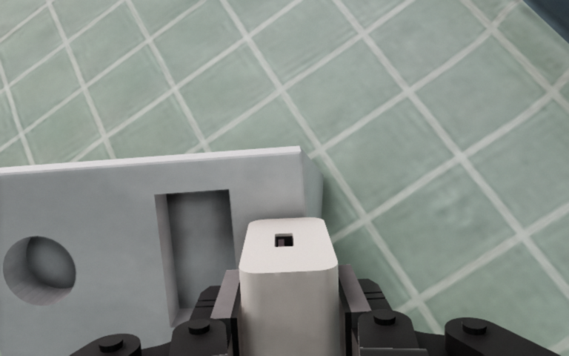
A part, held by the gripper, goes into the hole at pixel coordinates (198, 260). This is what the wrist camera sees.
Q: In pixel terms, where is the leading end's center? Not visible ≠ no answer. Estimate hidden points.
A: (289, 284)

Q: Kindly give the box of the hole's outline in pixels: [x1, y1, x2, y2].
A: [154, 189, 241, 327]

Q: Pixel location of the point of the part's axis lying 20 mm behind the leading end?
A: (290, 309)

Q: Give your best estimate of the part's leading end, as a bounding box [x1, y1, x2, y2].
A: [254, 216, 322, 349]

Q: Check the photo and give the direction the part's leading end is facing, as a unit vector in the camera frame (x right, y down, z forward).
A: [-0.01, -0.18, 0.98]

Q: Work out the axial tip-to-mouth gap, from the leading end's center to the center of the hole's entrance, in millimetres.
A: 0.9

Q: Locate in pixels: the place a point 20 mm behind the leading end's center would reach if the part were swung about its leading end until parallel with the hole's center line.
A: (289, 309)

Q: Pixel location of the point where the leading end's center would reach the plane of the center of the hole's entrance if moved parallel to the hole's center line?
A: (289, 283)

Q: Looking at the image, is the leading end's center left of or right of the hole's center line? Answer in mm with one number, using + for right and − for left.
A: 33.4

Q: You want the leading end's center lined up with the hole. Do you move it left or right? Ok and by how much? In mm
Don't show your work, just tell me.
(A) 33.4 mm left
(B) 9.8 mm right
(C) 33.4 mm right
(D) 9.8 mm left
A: A

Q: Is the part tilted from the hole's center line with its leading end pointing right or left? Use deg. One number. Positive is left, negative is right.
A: 1

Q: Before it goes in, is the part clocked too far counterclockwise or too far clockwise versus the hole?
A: clockwise

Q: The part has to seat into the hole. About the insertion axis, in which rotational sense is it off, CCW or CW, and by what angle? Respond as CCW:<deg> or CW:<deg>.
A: CW:2

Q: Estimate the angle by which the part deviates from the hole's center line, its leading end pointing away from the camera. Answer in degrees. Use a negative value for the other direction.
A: -1

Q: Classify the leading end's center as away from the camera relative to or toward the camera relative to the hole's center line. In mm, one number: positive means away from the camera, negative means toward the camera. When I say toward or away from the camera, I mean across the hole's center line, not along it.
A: 1.3

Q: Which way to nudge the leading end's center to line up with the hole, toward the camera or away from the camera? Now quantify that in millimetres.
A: 1.3 mm toward

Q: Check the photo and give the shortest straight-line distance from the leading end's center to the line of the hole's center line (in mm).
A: 33.4
